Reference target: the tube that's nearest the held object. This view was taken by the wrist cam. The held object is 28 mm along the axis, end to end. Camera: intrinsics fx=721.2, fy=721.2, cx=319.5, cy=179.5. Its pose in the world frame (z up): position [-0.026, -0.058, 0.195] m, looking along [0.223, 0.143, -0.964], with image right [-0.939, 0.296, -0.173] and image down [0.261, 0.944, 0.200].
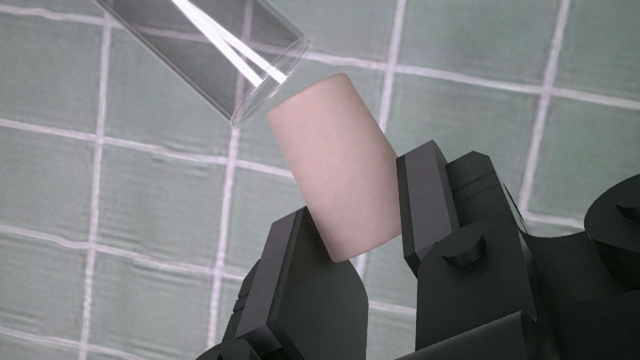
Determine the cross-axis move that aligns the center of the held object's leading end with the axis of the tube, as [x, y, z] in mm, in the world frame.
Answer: [1.2, 0.7, 4.9]
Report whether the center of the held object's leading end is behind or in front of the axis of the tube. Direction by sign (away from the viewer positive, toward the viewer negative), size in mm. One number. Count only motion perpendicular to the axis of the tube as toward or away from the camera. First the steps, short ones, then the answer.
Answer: Leading end at [305, 93], tube at [275, 85]
Gap along the axis ≈ 4.1 mm
Pushed straight in, it lands at [287, 77]
Its miss has a component of 3.8 px away from the viewer
Scale that way ≈ 0.84 px/mm
Offset = 3.8 / 0.84 = 4.5 mm
Answer: 4.5
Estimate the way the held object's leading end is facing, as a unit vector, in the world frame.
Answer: [0.21, -0.97, -0.08]
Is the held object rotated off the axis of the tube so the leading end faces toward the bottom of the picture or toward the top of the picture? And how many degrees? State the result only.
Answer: 20 degrees up
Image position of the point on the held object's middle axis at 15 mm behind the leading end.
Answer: [346, 170]
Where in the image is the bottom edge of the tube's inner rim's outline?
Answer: [240, 124]
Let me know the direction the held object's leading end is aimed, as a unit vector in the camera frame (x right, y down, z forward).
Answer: [-0.47, -0.88, -0.01]
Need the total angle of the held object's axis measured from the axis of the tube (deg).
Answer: 20
